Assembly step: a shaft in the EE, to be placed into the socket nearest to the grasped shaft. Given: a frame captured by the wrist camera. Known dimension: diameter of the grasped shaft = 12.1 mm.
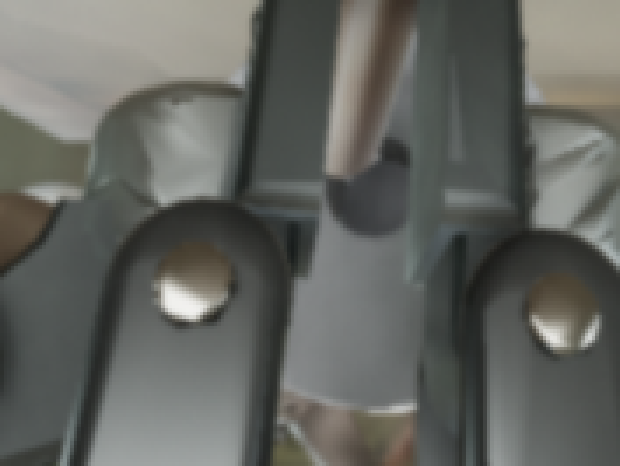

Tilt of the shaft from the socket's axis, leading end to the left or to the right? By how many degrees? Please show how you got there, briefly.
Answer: Leading end at [340, 140]
30 mm back along its center line: [358, 55]
If it were straight, that would be at [307, 78]
The difference has a component of 49.2 px to the right
At about 7.74 px/mm, that's 49.2 / 7.74 = 6.4 mm
Its rear end leans asin(6.4 / 30) = 12° that way, so its leading end points to the left
=> Left, 12 deg

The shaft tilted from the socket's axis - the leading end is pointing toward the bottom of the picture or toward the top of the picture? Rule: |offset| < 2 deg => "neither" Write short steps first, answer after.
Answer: Leading end at [340, 140]
30 mm back along its center line: [358, 55]
If it were straight, that would be at [307, 78]
The difference has a component of 24.3 px toward the top of the picture
At about 7.57 px/mm, that's 24.3 / 7.57 = 3.2 mm
Its rear end leans asin(3.2 / 30) = 6° that way, so its leading end points toward the bottom of the picture
=> Down

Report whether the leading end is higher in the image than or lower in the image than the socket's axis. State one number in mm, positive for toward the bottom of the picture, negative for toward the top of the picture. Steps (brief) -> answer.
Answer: Leading end at [340, 140], socket at [373, 184]
Gap along the axis ≈ 10.7 mm
Pushed straight in, it lands at [350, 158]
Its miss has a component of 26.9 px toward the top of the picture
Scale that way ≈ 6.3 px/mm
Offset = 26.9 / 6.3 = 4.3 mm
=> -4.3
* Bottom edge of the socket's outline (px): [372, 237]
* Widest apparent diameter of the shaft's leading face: 79 px
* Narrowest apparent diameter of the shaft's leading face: 76 px
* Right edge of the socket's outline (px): [423, 183]
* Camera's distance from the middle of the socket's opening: 16.0 cm
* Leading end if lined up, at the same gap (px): [365, 168]
